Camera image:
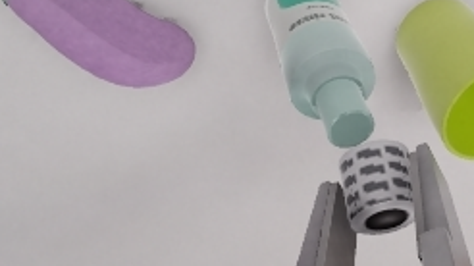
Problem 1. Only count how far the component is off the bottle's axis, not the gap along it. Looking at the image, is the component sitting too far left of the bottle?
No
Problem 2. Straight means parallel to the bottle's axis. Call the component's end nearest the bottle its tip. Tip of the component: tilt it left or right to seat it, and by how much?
Left by 9°
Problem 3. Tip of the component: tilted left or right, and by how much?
Right by 9°
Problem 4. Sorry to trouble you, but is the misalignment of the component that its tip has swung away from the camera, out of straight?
No
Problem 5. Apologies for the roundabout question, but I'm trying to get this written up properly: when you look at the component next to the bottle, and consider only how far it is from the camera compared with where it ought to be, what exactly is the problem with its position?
It's too far from the camera
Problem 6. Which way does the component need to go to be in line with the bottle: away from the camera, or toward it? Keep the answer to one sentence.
It needs to go toward the camera.
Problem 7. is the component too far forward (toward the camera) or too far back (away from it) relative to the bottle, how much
too far back, 2.0 mm
